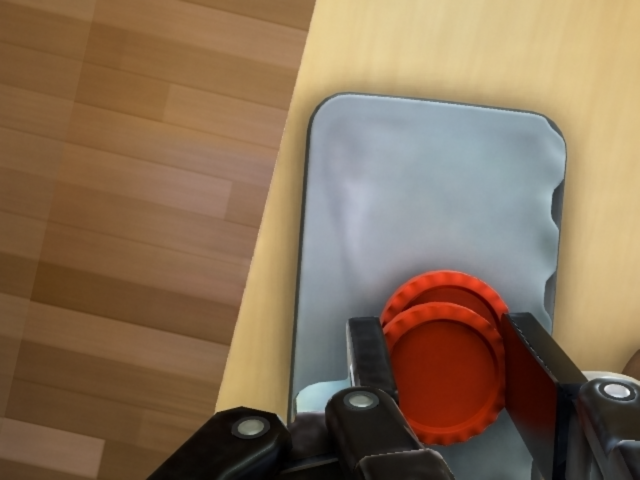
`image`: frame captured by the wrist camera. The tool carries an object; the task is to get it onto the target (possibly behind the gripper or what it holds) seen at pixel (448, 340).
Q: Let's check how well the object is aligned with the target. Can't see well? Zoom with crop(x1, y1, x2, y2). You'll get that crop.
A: crop(240, 110, 610, 480)
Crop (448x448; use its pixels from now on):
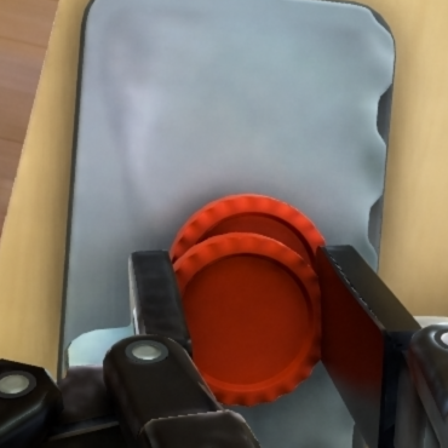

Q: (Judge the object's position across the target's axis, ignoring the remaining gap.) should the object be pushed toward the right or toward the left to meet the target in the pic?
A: toward the right

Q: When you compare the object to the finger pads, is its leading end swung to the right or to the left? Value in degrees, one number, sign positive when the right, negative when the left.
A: 0.3

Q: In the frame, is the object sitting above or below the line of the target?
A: Below

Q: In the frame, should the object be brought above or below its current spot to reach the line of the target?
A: Above

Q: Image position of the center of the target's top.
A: (251, 278)

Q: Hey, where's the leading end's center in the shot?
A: (238, 314)

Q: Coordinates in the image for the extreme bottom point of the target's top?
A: (251, 360)

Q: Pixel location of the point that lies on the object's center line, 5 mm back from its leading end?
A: (243, 320)

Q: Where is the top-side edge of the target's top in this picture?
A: (252, 195)

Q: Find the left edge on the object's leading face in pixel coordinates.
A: (155, 314)

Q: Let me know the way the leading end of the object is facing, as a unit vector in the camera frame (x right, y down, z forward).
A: [-0.02, -0.06, 1.00]

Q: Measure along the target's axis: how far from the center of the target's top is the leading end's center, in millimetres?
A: Hard to tell from nearly end-on: probably 0 to 11 mm. A side view would settle it.

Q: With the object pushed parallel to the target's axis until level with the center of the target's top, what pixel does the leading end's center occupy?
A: (236, 311)

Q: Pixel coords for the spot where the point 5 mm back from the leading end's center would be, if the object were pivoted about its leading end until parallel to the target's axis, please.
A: (243, 320)
